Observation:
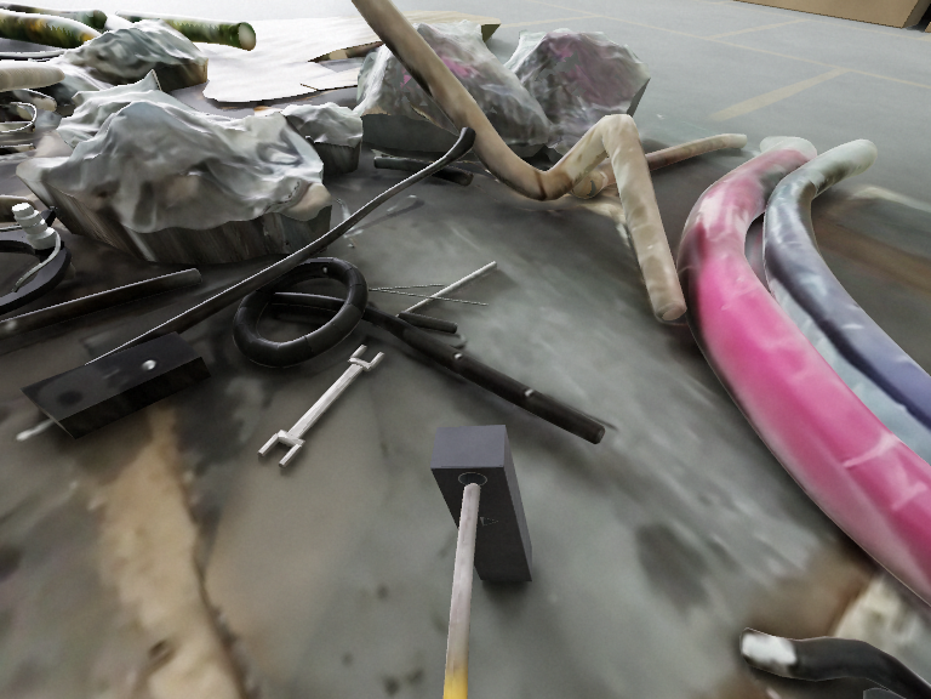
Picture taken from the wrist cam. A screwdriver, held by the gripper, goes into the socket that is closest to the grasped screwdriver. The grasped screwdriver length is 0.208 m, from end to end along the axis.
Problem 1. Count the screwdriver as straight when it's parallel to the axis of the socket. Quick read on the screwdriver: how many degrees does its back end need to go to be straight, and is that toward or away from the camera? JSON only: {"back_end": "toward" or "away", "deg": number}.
{"back_end": "toward", "deg": 2.6}
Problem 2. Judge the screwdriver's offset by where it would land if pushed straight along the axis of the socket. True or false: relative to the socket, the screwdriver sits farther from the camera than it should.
False
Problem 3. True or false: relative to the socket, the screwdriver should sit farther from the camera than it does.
True
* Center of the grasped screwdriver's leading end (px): [472, 485]
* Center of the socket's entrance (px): [472, 479]
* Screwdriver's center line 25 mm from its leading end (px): [464, 571]
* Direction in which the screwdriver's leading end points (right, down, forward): [0.10, -0.73, 0.68]
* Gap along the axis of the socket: 8 mm
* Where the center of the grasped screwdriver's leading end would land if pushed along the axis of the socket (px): [474, 463]
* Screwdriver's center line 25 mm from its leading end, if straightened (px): [464, 570]
